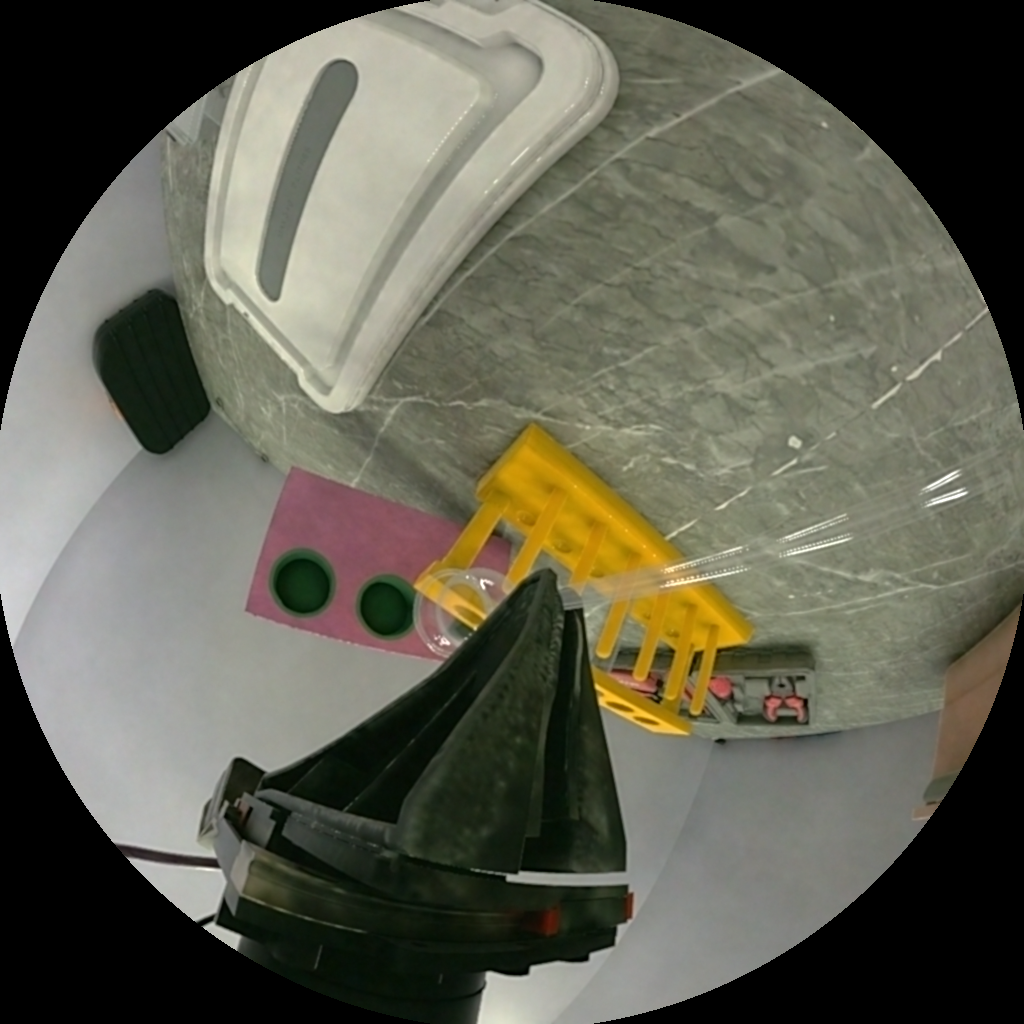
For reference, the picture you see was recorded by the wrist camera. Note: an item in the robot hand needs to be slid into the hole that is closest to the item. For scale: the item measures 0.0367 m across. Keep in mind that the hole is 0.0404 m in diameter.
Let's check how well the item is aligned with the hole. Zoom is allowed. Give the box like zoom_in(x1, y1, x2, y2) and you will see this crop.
zoom_in(300, 360, 810, 870)
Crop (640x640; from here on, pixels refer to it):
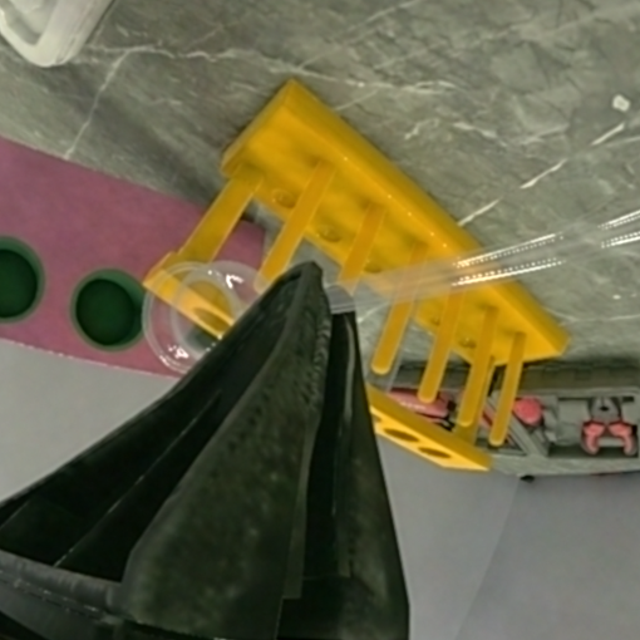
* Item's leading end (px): (193, 318)
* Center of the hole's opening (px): (111, 310)
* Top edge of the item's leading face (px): (194, 263)
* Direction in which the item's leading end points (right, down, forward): [-0.63, 0.29, 0.72]
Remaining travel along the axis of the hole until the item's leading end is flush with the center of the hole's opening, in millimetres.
Unclear when looking along the axis: roughly 86 to 112 mm. A side view would settle it.
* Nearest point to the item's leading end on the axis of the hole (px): (184, 292)
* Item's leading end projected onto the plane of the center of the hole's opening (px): (116, 326)
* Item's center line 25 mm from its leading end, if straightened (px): (228, 314)
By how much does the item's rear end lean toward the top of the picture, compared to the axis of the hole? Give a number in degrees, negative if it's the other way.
+1
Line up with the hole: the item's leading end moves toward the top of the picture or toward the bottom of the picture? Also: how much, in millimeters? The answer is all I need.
8.4 mm up
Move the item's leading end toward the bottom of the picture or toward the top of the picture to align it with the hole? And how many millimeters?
8.4 mm up
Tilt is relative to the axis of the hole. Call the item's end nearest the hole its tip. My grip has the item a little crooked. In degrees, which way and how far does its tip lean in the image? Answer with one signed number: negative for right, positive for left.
7°
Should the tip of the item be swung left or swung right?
It should be swung right.
